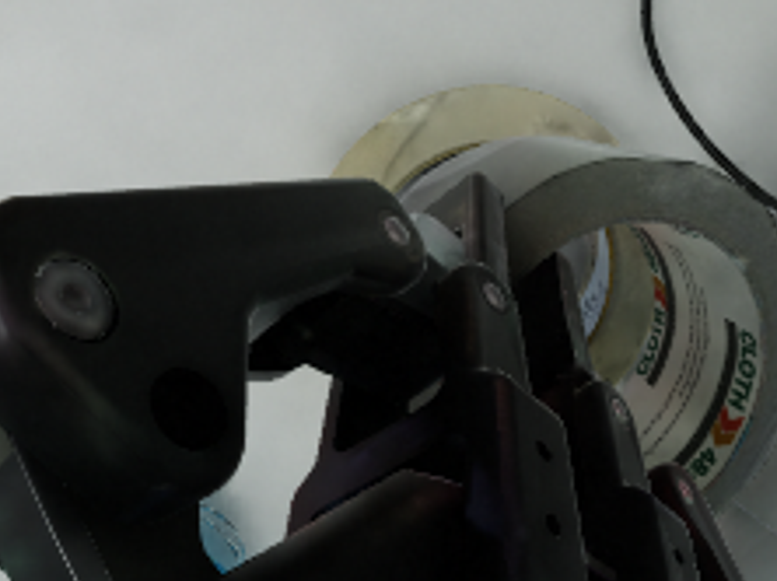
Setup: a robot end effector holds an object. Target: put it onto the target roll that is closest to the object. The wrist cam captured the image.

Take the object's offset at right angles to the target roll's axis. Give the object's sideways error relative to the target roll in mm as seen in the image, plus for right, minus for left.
+2.8 mm
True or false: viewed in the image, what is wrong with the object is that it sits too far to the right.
True
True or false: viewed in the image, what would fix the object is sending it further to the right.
False
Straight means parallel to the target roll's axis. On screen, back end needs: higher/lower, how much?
Higher, 8°
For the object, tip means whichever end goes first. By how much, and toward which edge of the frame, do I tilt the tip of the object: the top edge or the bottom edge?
8° toward the bottom edge
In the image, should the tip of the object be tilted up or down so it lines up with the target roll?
down
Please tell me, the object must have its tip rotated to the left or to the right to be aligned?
To the right.
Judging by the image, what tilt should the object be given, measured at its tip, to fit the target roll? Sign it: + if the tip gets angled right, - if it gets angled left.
7°
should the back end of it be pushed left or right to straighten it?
left
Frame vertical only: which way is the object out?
Toward the bottom
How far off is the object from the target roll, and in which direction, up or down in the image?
10.8 mm down
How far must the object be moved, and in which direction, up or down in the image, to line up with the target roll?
10.8 mm up
